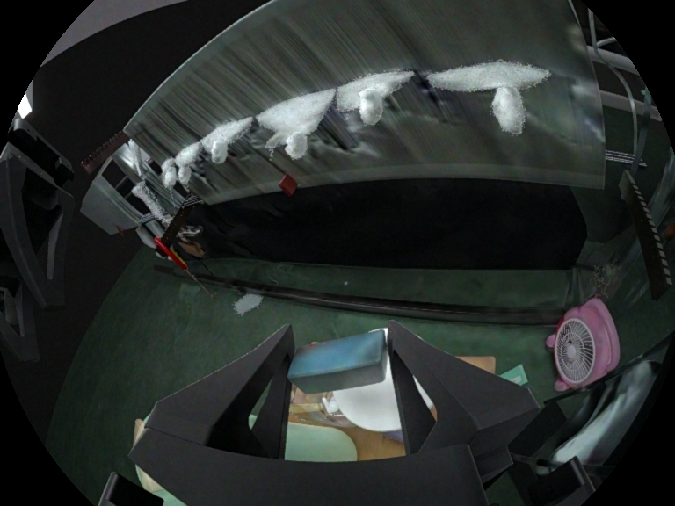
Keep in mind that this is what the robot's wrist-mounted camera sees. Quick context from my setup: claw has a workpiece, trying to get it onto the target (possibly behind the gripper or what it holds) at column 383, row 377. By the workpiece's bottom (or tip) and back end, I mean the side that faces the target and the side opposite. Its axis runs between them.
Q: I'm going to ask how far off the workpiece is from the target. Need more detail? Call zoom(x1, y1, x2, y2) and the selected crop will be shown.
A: zoom(270, 226, 550, 506)
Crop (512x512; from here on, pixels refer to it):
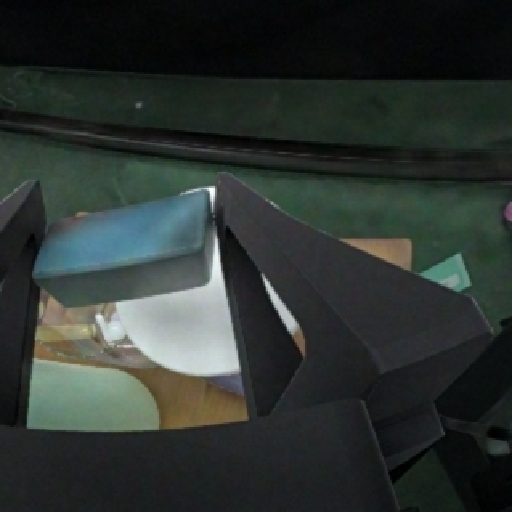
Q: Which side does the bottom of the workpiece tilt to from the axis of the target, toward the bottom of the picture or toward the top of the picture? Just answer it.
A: Down
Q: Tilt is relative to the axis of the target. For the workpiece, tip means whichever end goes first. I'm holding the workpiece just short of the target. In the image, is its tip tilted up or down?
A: Down
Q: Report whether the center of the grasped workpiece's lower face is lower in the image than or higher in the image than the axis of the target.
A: Lower
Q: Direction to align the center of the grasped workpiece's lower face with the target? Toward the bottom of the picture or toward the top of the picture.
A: Up
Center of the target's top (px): (208, 276)
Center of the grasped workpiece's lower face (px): (141, 272)
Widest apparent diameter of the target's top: 202 px
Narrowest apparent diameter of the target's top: 184 px
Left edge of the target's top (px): (111, 286)
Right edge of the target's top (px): (309, 258)
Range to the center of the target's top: 16.0 cm
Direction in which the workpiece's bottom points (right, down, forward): [0.23, 0.75, 0.62]
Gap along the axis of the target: 33.3 mm
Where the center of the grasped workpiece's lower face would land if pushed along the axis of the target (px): (169, 292)
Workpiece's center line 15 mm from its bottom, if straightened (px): (123, 259)
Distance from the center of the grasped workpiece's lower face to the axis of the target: 14.4 mm
